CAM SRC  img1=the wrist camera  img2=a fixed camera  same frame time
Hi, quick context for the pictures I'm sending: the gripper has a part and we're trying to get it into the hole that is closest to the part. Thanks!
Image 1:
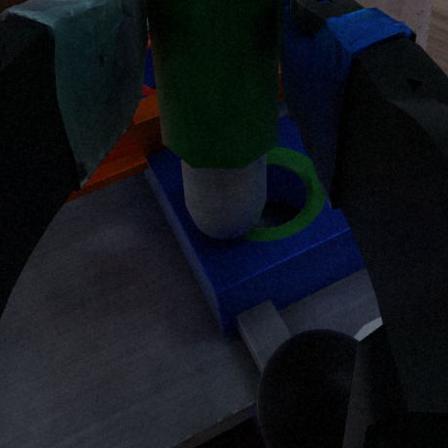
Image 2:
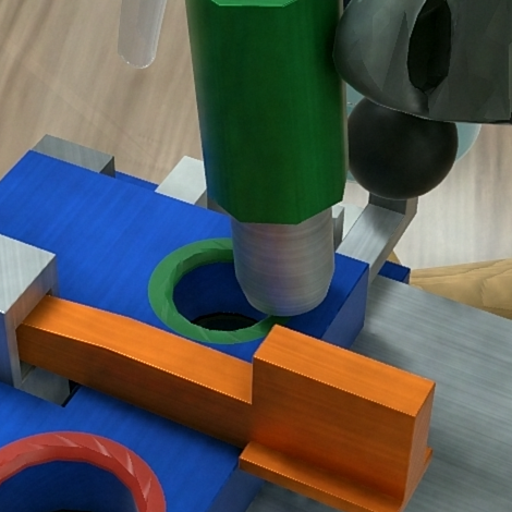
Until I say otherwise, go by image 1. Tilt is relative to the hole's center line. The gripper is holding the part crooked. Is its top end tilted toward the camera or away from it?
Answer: away
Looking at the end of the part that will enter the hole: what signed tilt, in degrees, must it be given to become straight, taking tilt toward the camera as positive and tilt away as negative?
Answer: -2°
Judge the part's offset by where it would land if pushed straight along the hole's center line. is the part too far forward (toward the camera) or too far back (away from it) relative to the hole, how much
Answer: too far forward, 6.2 mm
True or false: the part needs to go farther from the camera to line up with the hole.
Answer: True
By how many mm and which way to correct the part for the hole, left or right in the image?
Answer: 9.0 mm right
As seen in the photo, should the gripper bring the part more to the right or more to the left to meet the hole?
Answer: It should bring it more to the right.
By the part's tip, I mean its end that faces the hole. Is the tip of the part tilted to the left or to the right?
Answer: The tip is tilted to the left.
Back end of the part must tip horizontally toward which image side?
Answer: Left
